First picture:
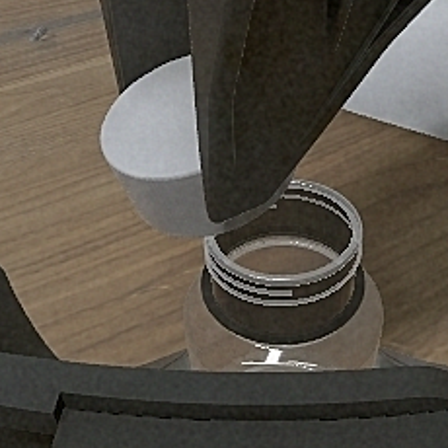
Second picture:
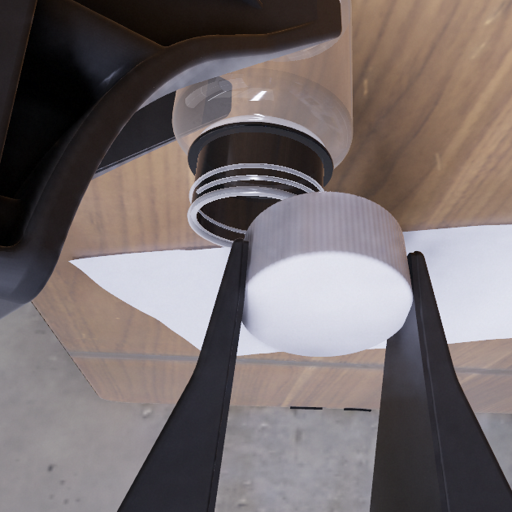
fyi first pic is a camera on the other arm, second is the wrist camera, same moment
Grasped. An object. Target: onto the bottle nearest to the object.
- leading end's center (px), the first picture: [213, 173]
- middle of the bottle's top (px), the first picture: [282, 223]
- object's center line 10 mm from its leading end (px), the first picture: [198, 140]
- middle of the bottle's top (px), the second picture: [256, 226]
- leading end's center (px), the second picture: [321, 245]
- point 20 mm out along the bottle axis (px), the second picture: [250, 305]
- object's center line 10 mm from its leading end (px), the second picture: [322, 279]
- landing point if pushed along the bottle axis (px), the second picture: [322, 218]
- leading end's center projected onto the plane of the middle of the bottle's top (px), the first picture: [215, 199]
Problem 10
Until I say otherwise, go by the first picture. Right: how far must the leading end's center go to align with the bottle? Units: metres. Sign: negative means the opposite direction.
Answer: 0.0139
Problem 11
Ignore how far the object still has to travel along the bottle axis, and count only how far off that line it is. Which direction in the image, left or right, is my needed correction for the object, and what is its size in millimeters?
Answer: Right, 13.9 mm
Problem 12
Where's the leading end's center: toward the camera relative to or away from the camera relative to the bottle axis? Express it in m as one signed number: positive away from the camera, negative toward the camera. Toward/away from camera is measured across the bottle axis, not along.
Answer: 0.0090
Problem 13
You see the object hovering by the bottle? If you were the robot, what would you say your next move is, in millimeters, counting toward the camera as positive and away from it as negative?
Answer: +9.0 mm
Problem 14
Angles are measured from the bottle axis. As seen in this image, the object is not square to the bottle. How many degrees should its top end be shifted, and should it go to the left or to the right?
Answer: 14 degrees, to the right
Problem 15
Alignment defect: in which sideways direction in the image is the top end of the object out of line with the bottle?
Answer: Left
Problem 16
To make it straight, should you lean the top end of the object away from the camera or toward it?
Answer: away
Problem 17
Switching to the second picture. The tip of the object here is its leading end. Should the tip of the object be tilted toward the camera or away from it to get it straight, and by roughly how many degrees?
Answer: Toward the camera, 17°
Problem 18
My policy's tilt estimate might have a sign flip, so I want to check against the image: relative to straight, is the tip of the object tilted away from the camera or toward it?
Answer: The tip is tilted away from the camera.
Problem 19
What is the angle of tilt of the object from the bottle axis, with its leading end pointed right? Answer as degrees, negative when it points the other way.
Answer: -1
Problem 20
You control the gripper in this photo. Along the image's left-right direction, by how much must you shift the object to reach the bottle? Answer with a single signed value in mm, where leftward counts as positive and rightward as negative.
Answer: +15.4 mm
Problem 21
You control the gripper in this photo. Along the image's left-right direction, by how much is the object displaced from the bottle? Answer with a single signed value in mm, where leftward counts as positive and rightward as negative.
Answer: -15.4 mm
